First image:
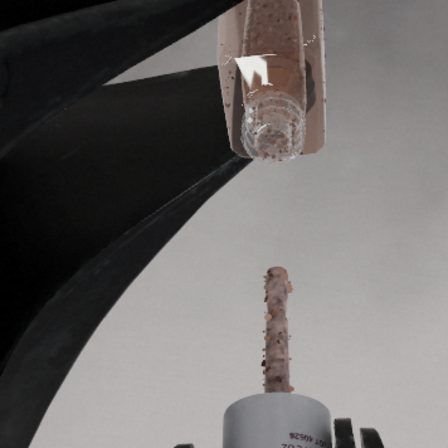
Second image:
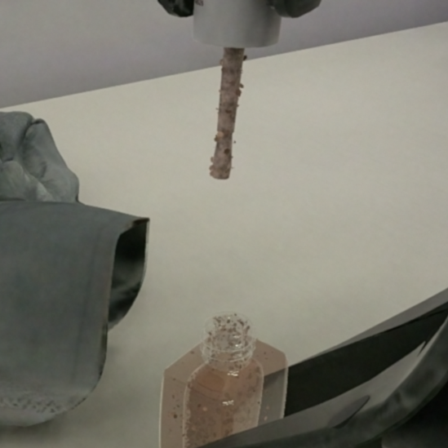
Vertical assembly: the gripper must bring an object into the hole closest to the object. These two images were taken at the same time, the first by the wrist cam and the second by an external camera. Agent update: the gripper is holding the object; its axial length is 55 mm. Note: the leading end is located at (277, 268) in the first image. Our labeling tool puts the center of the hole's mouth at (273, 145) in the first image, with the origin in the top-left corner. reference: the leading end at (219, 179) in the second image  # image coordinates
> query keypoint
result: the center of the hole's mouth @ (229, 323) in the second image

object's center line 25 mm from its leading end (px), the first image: (277, 415)
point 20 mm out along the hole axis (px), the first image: (273, 224)
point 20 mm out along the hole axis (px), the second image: (234, 240)
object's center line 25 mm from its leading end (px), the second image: (233, 39)
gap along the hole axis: 35 mm
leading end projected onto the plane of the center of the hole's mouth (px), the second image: (210, 332)
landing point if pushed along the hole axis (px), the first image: (275, 121)

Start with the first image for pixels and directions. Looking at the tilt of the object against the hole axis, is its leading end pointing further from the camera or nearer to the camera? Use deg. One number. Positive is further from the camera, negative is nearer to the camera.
-4

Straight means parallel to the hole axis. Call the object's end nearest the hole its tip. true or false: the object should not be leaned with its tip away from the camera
false

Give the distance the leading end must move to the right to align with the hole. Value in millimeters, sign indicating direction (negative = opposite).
-1

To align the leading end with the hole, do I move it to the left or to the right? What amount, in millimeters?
left, 1 mm

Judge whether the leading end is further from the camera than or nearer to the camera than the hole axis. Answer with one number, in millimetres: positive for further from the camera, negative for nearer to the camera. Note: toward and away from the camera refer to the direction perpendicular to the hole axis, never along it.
-5
